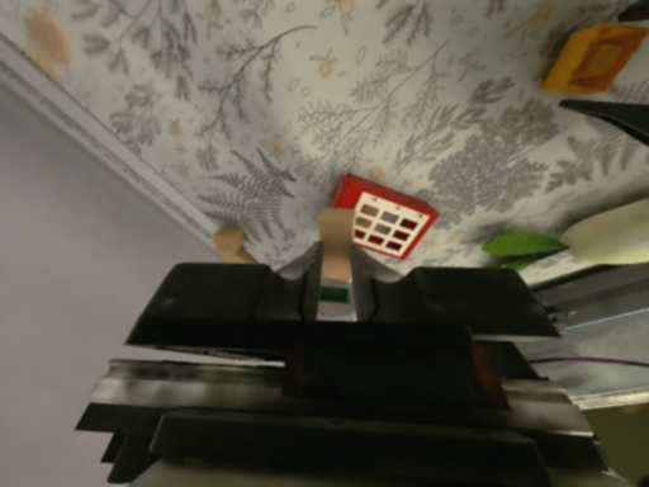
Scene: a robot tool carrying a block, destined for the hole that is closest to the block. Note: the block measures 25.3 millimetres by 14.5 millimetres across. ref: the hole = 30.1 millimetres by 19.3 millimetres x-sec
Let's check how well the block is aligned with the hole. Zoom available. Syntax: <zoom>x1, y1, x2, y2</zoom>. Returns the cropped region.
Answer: <zoom>230, 150, 420, 340</zoom>
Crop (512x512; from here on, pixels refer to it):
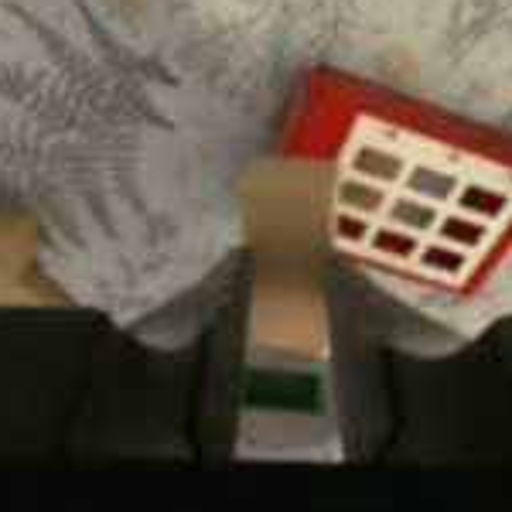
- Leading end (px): (293, 333)
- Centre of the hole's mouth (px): (282, 390)
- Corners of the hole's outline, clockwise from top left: (247, 369), (316, 376), (319, 412), (245, 405)
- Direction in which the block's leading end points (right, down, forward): [0.07, 0.67, 0.74]
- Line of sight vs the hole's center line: 41 deg
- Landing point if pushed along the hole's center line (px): (281, 399)
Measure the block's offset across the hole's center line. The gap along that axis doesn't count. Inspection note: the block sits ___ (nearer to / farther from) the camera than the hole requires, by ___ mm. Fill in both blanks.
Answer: Nearer to, 4.7 mm
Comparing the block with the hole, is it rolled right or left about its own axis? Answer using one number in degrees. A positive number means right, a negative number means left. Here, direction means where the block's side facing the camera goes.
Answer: -10
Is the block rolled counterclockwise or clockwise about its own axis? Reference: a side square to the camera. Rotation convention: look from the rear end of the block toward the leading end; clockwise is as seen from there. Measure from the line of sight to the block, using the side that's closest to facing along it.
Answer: Clockwise
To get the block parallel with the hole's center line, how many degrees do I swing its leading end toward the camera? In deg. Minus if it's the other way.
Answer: 15
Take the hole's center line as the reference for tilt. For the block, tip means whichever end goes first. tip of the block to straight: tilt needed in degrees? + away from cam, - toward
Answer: -15°
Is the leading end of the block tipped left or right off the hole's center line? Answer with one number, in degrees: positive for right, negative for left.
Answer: 7
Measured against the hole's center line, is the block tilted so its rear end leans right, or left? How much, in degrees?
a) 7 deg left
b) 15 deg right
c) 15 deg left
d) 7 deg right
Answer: a
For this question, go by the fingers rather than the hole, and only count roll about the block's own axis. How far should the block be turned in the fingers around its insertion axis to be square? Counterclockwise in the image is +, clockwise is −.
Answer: 10°
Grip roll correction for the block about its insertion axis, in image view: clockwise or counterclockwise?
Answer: counterclockwise
